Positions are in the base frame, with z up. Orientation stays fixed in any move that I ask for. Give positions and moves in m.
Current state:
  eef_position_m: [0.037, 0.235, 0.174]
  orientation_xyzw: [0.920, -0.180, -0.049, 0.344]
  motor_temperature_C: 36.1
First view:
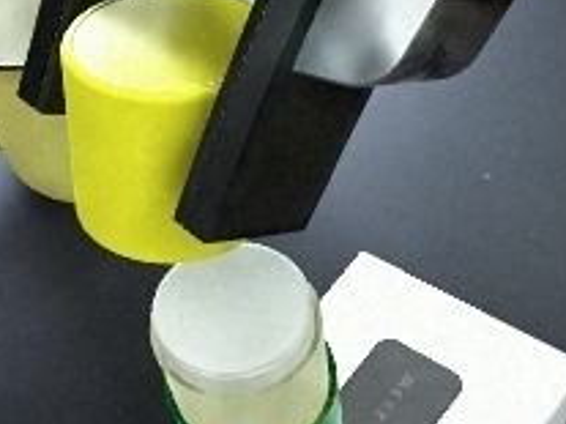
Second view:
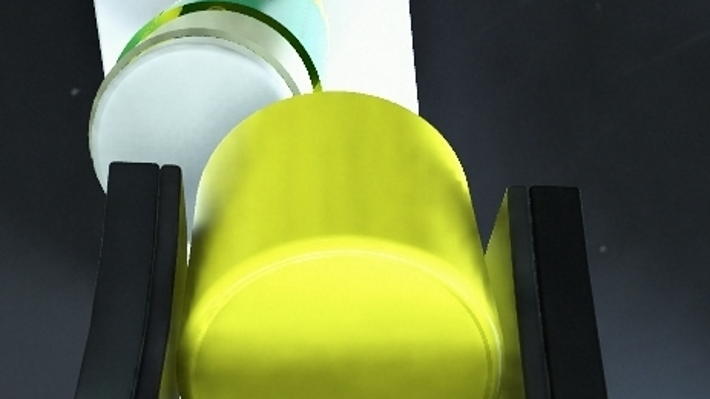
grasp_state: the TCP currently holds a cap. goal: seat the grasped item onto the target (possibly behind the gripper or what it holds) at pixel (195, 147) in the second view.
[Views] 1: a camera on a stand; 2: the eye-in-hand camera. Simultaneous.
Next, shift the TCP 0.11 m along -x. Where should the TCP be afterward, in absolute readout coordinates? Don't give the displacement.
[-0.073, 0.235, 0.174]
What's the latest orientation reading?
[0.920, -0.180, -0.049, 0.344]
